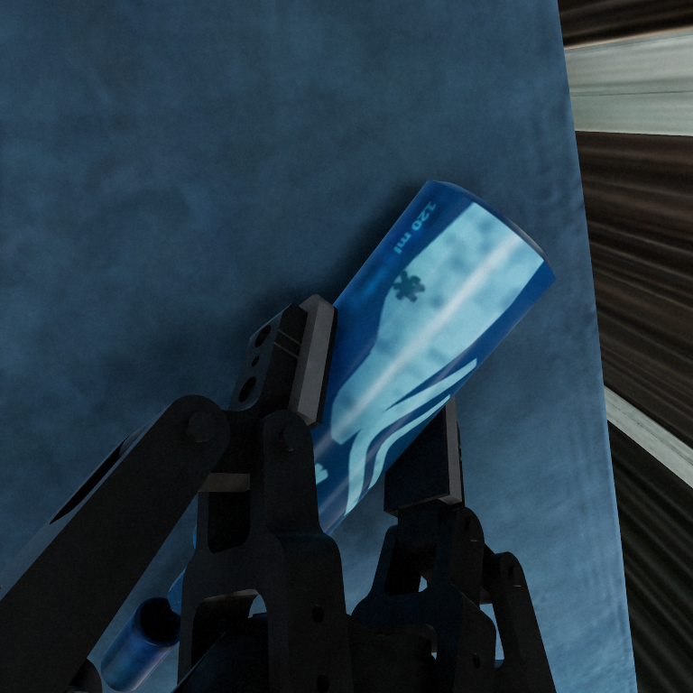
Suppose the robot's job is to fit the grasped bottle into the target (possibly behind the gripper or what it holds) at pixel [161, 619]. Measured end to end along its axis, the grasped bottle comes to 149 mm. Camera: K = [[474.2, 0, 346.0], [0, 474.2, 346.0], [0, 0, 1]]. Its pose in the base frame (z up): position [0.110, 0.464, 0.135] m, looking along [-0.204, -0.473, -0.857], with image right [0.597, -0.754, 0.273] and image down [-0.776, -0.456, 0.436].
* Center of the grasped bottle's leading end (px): (186, 599)
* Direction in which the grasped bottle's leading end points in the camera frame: [-0.61, 0.77, 0.20]
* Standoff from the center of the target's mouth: 14 mm
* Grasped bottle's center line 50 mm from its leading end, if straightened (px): (272, 490)
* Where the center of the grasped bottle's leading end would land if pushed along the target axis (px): (163, 627)
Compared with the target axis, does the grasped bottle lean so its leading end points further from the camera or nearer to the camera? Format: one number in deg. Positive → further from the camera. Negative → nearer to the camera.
0
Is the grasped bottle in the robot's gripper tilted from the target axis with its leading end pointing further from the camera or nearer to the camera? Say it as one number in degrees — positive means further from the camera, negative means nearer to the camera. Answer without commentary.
0
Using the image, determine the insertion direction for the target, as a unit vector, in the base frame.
[-1.00, 0.00, 0.00]
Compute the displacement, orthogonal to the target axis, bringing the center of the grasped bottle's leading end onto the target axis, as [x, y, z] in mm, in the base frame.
[0.0, 0.8, -2.7]
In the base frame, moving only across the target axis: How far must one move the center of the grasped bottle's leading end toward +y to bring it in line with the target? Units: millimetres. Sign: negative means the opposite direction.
+1
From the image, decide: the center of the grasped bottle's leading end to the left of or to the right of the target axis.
Right
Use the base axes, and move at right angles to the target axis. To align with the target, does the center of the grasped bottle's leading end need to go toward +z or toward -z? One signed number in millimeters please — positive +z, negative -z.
-3
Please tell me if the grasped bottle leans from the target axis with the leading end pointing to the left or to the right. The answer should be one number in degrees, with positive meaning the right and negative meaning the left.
-1
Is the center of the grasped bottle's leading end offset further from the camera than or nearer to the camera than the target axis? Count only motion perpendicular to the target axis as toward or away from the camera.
Nearer
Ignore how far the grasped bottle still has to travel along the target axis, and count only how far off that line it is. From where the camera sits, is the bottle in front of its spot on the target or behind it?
in front
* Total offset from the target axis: 3 mm
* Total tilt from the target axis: 1°
